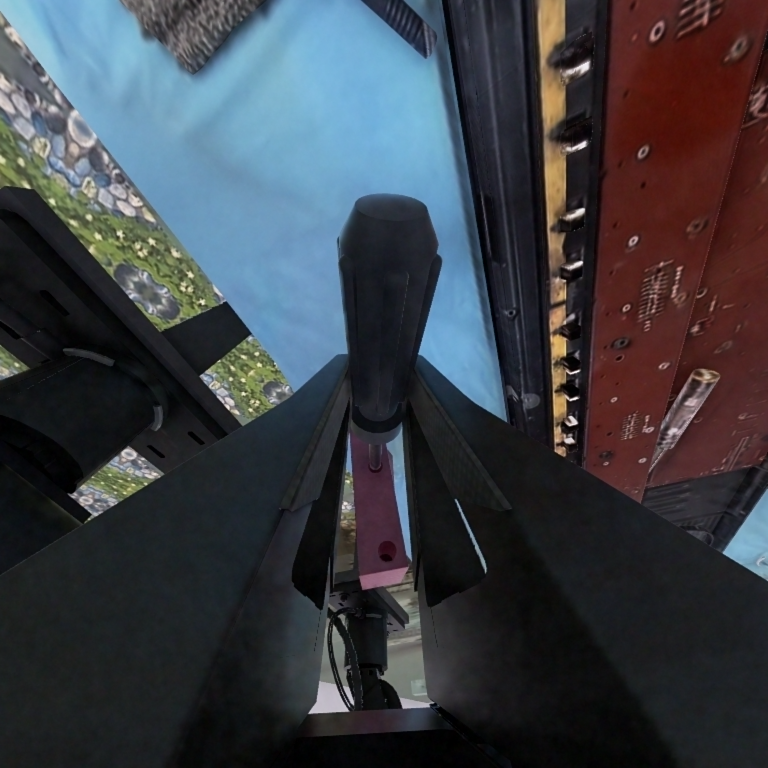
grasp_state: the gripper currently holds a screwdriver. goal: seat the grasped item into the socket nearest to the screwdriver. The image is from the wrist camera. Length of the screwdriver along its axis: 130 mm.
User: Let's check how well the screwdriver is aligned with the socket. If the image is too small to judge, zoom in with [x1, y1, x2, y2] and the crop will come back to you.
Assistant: [320, 400, 420, 500]
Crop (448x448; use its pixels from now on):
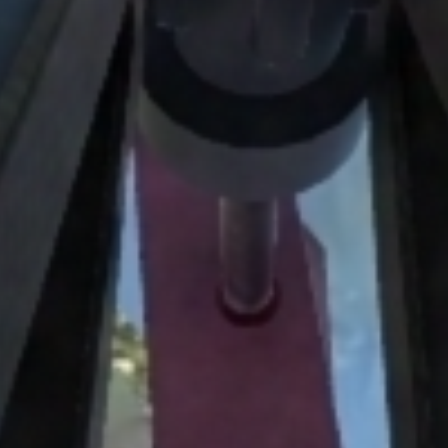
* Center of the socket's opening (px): [248, 296]
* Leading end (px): [247, 292]
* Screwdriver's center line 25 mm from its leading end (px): [253, 216]
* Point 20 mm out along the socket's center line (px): [249, 216]
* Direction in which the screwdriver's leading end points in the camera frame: [-0.05, 0.60, 0.80]
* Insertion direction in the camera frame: [-0.03, 0.71, 0.71]
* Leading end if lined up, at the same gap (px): [248, 289]
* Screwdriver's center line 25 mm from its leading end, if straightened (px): [248, 187]
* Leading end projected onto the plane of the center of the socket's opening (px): [247, 299]

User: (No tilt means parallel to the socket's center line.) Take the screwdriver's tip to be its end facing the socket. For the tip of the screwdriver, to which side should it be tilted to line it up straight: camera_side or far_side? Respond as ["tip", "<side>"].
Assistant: ["tip", "camera_side"]

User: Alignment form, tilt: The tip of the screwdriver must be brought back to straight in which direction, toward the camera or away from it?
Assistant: The tip must be brought back 8° toward the camera.

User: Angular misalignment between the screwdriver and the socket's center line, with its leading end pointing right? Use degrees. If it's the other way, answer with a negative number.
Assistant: -1
